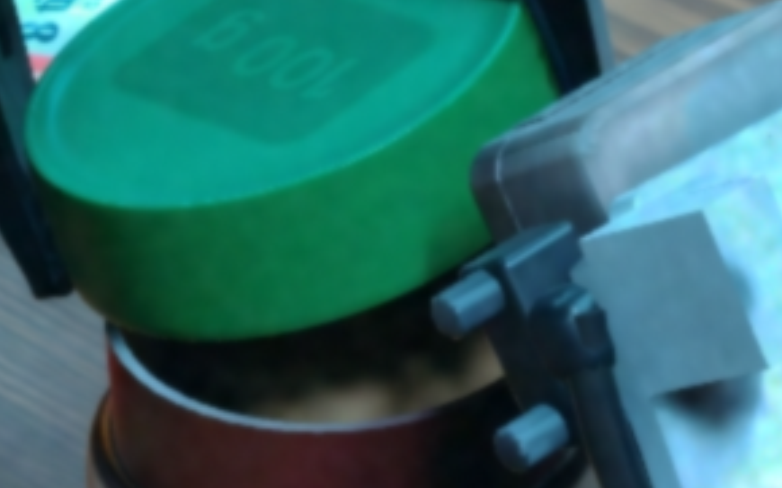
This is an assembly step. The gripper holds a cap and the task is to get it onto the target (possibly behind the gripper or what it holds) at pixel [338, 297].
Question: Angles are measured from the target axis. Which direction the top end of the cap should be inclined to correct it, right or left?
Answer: It should be inclined to the right.

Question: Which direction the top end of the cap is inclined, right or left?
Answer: It is inclined to the left.

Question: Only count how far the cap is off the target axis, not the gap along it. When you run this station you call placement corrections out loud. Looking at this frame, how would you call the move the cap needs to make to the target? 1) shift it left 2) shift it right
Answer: 2

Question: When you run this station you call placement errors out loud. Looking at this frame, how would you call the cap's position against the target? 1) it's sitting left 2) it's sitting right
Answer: 1

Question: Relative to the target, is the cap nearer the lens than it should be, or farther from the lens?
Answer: Farther

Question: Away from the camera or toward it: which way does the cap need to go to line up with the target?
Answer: toward

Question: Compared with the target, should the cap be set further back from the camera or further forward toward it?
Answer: Further forward
